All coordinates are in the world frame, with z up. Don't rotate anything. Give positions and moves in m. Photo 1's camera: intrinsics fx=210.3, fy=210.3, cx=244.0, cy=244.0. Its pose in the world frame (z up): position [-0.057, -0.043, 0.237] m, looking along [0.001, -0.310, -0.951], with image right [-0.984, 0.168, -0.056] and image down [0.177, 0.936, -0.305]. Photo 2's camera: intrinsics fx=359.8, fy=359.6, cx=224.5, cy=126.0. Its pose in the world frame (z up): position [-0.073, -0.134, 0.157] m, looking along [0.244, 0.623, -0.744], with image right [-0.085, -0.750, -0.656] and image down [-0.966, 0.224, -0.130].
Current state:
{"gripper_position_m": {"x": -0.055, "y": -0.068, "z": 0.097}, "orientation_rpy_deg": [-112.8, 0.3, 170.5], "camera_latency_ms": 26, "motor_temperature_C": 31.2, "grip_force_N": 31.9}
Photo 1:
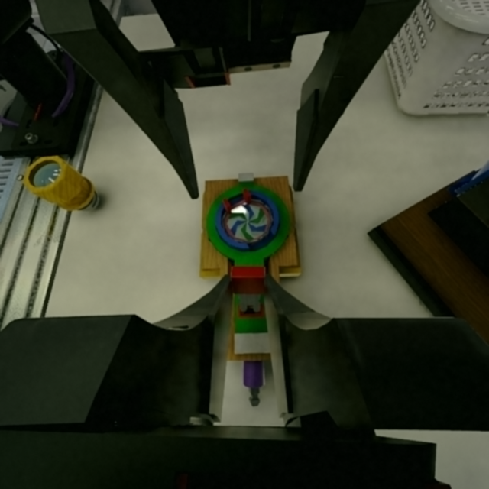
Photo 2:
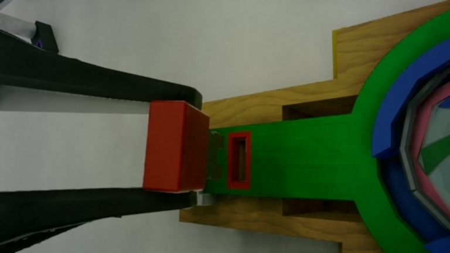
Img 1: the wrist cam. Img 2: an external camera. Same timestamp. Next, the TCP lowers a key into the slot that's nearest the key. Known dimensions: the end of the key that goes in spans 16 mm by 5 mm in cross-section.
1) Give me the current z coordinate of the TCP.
0.097 m
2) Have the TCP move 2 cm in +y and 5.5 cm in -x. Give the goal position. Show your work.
Now at {"x": -0.055, "y": -0.068, "z": 0.097}
Move by {"x": -0.055, "y": 0.020, "z": 0.000}
x: -0.055 - 0.055 = -0.110
y: -0.068 + 0.020 = -0.048
z: 0.097 + 0.000 = 0.097
So: {"x": -0.110, "y": -0.048, "z": 0.097}
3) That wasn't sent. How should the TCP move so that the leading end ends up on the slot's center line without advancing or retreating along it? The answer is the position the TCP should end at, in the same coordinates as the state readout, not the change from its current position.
{"x": -0.055, "y": -0.068, "z": 0.097}
